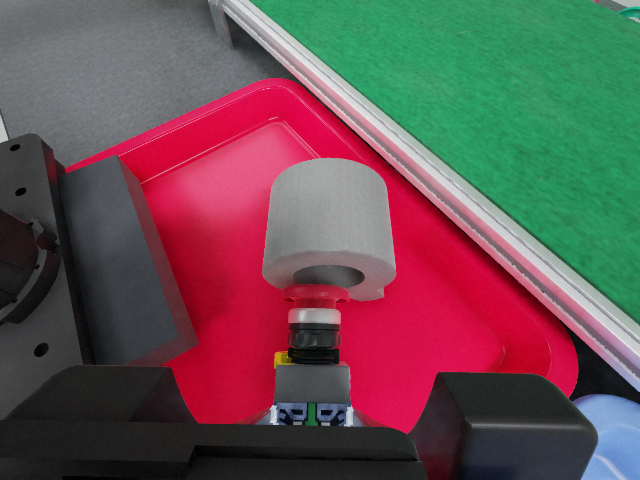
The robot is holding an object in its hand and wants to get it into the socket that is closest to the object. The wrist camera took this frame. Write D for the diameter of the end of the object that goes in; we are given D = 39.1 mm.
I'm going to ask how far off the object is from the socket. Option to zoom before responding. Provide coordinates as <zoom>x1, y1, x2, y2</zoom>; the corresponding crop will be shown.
<zoom>210, 230, 460, 480</zoom>
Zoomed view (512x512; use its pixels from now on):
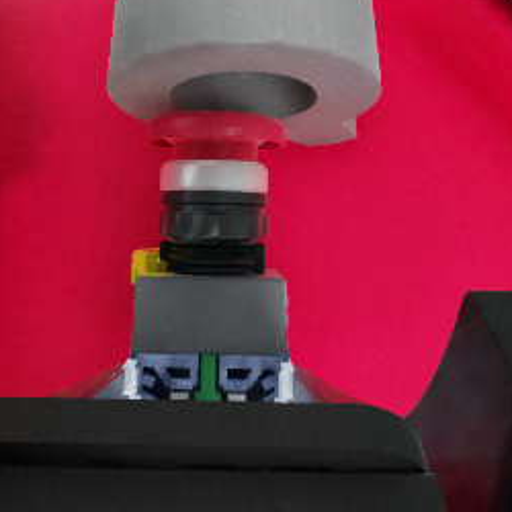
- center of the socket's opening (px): (243, 99)
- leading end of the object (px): (215, 116)
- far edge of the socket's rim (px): (241, 122)
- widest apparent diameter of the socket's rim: 148 px
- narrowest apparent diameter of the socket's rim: 51 px
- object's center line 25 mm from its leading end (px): (213, 209)
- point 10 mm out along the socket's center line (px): (243, 134)
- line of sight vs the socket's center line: 70 degrees
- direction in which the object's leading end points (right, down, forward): [0.02, -0.95, 0.31]
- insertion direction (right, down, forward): [0.01, -0.89, 0.46]
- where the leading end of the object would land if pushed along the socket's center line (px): (216, 104)

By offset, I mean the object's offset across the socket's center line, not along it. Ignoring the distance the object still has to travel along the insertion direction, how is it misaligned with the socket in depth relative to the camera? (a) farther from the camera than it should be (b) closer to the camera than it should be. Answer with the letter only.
a

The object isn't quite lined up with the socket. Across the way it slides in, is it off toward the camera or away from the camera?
away

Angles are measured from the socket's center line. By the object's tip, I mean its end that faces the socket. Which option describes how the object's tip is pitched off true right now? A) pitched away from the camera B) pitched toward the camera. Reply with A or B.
B
